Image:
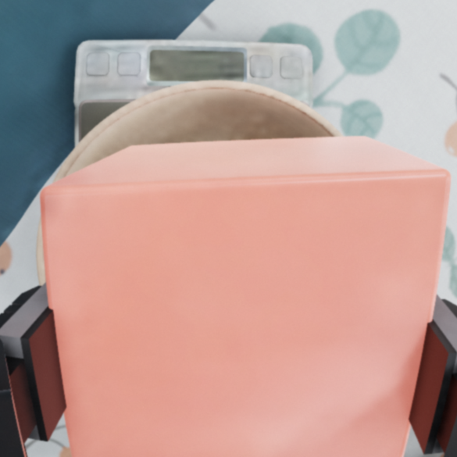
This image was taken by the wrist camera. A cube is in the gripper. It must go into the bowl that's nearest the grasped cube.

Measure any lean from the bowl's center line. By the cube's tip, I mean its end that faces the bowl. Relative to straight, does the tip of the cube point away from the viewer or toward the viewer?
away
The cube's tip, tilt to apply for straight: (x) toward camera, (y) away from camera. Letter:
x
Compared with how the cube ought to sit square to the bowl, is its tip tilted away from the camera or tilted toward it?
Away from the camera
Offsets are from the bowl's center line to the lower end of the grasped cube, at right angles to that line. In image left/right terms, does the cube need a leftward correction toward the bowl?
Yes
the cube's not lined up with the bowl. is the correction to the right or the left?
to the left
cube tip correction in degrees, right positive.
-9
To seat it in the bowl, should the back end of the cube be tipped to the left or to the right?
right
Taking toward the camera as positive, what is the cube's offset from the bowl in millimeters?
2 mm
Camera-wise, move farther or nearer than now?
Farther
